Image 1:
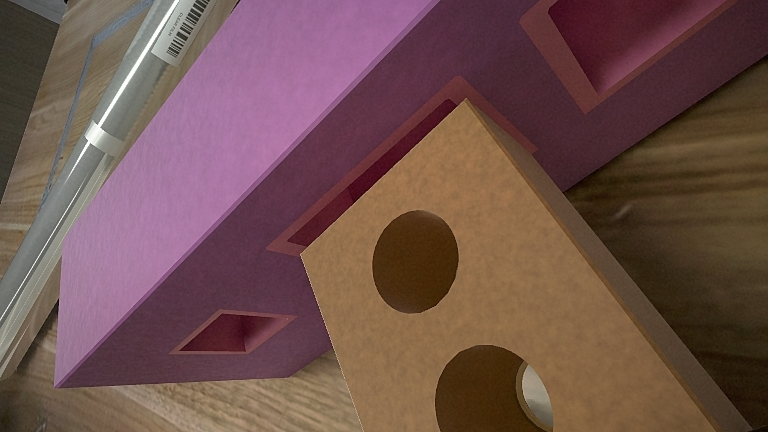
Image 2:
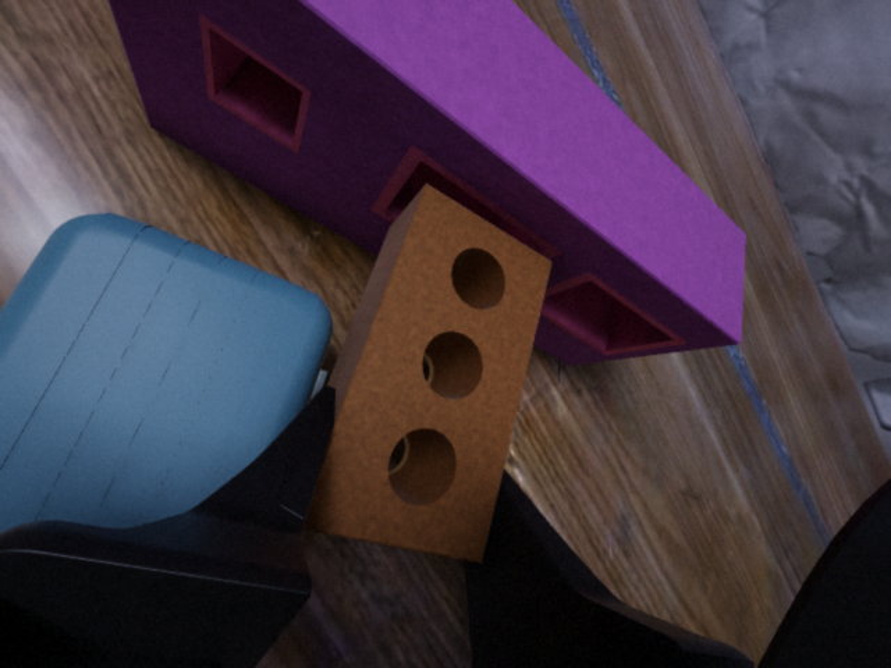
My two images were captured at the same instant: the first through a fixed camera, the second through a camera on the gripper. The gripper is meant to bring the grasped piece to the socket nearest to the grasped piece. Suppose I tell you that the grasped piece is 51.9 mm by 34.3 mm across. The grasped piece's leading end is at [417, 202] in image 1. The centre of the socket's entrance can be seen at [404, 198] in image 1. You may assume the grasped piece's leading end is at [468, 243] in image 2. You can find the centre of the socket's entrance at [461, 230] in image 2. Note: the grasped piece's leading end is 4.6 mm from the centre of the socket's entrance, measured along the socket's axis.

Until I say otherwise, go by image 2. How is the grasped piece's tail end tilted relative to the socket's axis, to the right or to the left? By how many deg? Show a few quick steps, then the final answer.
Leading end at [468, 243]
50 mm back along its center line: [427, 371]
If it were straight, that would be at [423, 368]
The difference has a component of 5.8 px to the right
At about 3.08 px/mm, that's 5.8 / 3.08 = 1.9 mm
Its tail end leans asin(1.9 / 50) = 2° that way, so its leading end points to the left
Answer: 2° right
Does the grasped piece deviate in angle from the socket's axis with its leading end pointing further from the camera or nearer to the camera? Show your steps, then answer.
If it were straight, the grasped piece would be seen about 56° from end-on
It's seen about 59° from end-on
Its tail end leans 59 - 56 = 3° further from the camera, so its leading end points nearer to the camera
Answer: Nearer
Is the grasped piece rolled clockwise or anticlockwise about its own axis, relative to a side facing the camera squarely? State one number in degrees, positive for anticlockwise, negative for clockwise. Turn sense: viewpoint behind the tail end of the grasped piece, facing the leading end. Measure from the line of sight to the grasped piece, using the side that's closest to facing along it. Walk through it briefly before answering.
Across its leading end, its midline runs from [406, 207] to [522, 274]
Square to the camera, that would run from [401, 221] to [535, 265]
So it's rolled about 22° clockwise
Answer: -22
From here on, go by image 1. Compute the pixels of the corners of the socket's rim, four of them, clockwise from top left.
[285, 241], [448, 97], [518, 156], [375, 263]
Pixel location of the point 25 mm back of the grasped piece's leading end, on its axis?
[467, 289]
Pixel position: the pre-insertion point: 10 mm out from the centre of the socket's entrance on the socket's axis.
[418, 229]
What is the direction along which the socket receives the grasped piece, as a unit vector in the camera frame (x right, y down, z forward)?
[-0.33, -0.79, 0.52]
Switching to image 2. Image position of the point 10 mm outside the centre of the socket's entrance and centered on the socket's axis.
[453, 252]
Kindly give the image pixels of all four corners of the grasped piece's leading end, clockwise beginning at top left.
[427, 182], [553, 261], [497, 285], [389, 227]
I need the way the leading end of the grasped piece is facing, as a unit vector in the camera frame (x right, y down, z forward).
[0.28, -0.91, 0.29]
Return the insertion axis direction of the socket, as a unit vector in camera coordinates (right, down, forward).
[0.31, -0.89, 0.34]
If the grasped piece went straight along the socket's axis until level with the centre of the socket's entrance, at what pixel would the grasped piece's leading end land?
[472, 233]
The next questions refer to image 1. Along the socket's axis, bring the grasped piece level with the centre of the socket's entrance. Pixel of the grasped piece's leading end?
[410, 187]
